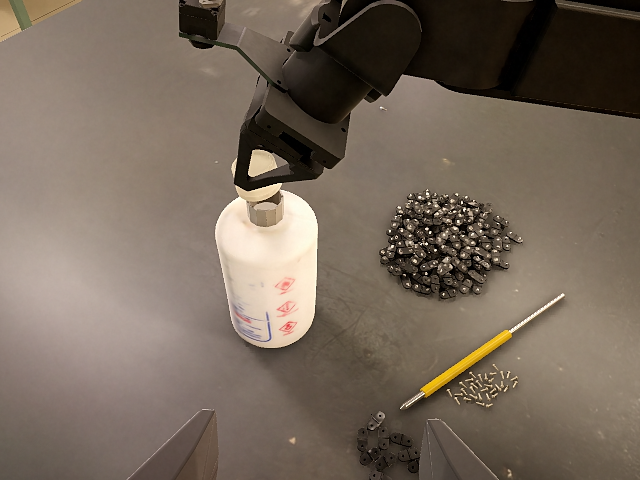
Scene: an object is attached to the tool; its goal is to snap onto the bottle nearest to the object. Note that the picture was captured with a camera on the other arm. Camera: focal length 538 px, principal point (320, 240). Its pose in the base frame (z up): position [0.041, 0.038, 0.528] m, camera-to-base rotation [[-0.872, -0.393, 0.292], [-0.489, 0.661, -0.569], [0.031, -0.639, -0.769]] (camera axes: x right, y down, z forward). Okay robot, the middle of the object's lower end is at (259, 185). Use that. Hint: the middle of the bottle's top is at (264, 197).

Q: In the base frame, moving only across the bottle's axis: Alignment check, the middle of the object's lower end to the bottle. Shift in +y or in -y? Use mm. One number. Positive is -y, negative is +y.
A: -4.7

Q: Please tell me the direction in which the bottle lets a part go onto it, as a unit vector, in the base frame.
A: [0.00, 0.00, -1.00]

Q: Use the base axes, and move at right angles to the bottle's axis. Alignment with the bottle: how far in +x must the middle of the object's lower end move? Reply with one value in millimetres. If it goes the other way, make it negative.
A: -7.9

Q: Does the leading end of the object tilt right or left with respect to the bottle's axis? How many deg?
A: 9° right

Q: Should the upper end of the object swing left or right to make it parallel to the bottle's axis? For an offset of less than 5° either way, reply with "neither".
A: Right

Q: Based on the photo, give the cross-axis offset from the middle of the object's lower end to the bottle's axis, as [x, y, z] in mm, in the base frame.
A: [-7.9, 4.7, 0.0]

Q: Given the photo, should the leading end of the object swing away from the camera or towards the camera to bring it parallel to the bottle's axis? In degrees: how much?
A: 3° away

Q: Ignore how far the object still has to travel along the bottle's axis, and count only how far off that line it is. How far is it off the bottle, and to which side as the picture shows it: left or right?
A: 3.6 mm to the left

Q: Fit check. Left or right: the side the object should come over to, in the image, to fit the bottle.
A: Right

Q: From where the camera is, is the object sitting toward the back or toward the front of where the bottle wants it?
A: back

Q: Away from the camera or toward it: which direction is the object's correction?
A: Toward the camera.

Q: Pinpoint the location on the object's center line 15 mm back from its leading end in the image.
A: (255, 172)

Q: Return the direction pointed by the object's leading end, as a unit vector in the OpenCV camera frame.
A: [0.14, 0.65, 0.75]

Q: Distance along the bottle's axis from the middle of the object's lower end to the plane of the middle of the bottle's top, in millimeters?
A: 6.3 mm

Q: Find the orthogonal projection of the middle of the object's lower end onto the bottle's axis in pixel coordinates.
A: (264, 192)

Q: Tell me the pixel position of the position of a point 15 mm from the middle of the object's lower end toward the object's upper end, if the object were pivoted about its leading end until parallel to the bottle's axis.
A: (258, 172)

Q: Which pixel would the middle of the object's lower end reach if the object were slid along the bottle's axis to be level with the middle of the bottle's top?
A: (260, 190)
